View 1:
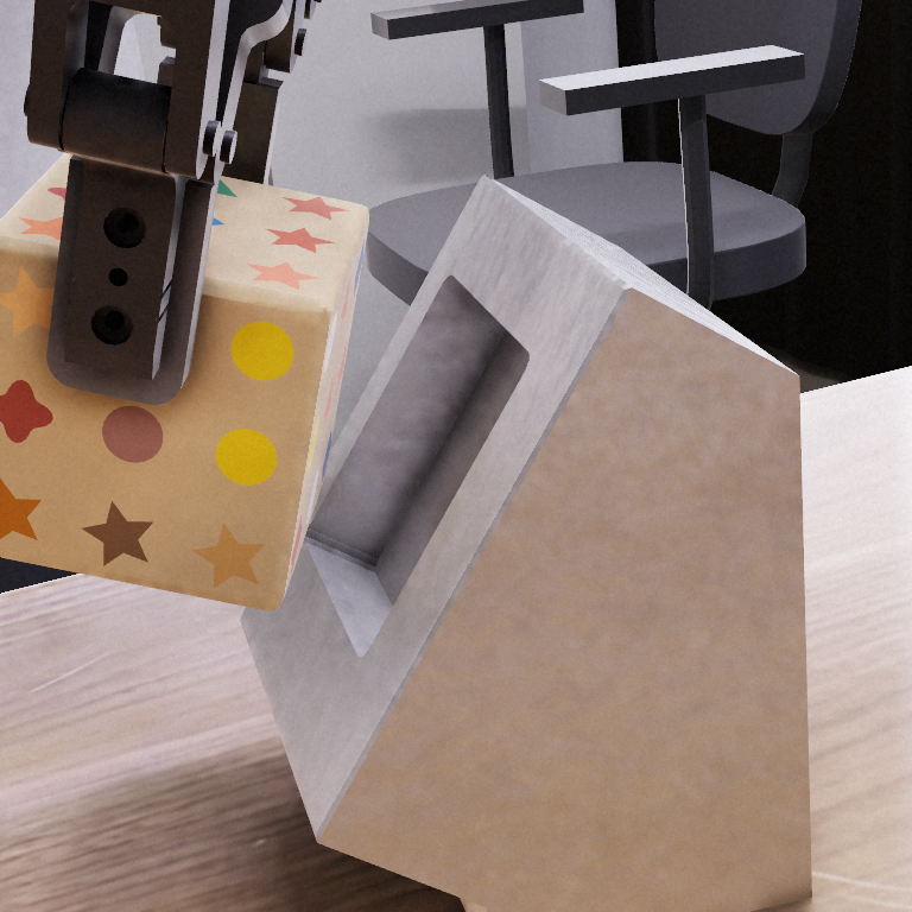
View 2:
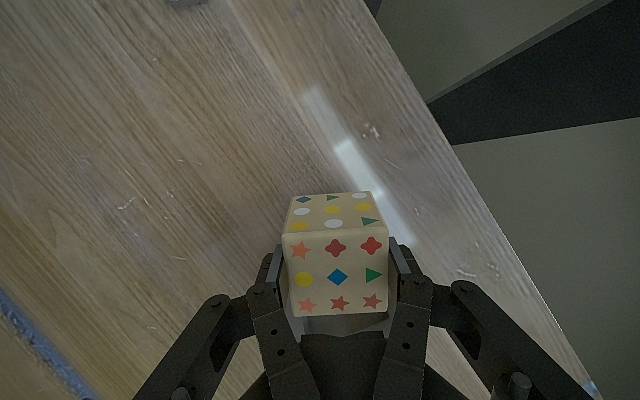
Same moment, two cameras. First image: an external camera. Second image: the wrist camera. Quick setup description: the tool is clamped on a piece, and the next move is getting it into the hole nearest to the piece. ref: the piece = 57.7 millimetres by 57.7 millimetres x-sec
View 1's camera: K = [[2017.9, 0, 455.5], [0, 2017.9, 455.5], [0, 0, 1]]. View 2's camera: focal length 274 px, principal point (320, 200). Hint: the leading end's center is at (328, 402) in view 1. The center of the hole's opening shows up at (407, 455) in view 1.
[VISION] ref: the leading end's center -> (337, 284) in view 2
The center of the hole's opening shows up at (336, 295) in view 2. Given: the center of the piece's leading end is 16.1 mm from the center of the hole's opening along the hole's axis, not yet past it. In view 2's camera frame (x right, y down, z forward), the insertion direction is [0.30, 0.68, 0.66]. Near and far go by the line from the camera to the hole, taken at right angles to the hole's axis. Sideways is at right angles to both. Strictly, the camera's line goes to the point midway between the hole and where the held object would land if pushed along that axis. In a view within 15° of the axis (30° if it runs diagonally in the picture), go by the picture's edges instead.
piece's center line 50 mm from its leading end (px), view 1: (52, 347)
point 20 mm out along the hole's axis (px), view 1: (310, 409)
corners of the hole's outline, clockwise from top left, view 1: (448, 271), (533, 356), (361, 663), (302, 537)
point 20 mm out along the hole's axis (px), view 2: (329, 282)
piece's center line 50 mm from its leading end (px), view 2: (333, 220)
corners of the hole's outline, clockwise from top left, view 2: (293, 277), (359, 249), (391, 317), (308, 351)
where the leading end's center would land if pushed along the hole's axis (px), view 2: (343, 294)
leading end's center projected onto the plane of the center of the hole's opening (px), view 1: (406, 439)

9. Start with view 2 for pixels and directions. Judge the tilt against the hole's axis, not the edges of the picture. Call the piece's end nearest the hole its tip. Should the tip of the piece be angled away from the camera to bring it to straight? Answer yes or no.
yes

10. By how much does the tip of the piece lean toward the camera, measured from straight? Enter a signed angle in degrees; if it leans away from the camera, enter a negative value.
15°

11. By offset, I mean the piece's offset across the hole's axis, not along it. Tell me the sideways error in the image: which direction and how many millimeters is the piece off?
Right, 4 mm

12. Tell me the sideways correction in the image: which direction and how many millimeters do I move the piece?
Left, 4 mm

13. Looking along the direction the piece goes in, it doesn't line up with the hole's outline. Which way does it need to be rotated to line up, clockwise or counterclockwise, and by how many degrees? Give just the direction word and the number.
counterclockwise 11

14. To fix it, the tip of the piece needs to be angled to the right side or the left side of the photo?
It needs to be angled to the right side.

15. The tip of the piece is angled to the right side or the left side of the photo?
It is angled to the left side.

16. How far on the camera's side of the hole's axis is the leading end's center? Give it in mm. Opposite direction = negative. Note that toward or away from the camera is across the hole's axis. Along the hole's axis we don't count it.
2
